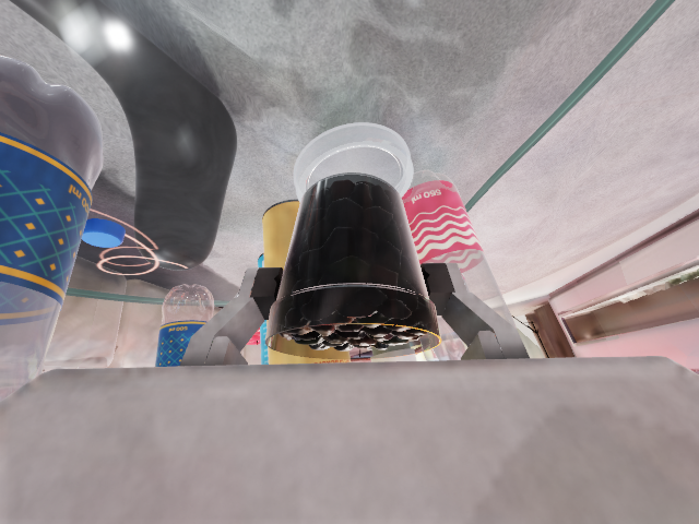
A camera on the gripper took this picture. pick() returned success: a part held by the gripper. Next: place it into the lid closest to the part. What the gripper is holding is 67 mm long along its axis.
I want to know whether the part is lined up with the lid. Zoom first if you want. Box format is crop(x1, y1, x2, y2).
crop(210, 10, 570, 370)
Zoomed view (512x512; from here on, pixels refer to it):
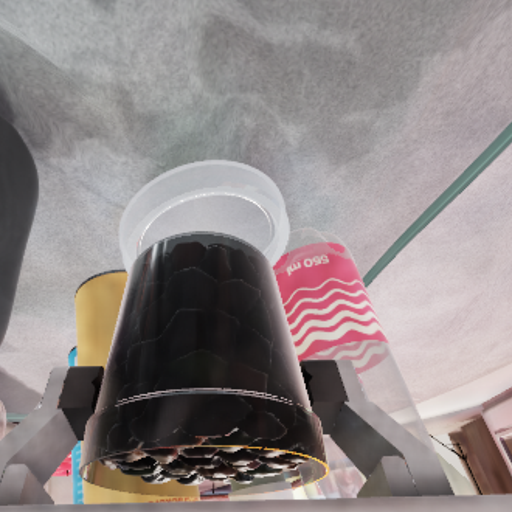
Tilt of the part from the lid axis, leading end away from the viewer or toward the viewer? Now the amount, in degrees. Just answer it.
4° away
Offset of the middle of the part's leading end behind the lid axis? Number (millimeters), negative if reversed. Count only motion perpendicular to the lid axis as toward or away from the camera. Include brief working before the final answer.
Leading end at (201, 283), lid at (207, 254)
Gap along the axis ≈ 24.1 mm
Pushed straight in, it lands at (190, 232)
Its miss has a component of 25.4 px toward the viewer
Scale that way ≈ 1.72 px/mm
Offset = 25.4 / 1.72 = 14.8 mm
So: -14.8
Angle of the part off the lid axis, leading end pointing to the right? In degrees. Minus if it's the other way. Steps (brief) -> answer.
Leading end at (201, 283)
50 mm back along its center line: (203, 419)
If it were straight, that would be at (230, 419)
The difference has a component of 26.1 px to the left
At about 3.38 px/mm, that's 26.1 / 3.38 = 7.7 mm
Its back end leans asin(7.7 / 50) = 9° that way, so its leading end points to the right
So: 9
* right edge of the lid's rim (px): (279, 237)
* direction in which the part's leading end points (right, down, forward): [-0.01, -0.88, 0.47]
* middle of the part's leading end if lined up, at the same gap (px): (218, 303)
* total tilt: 10°
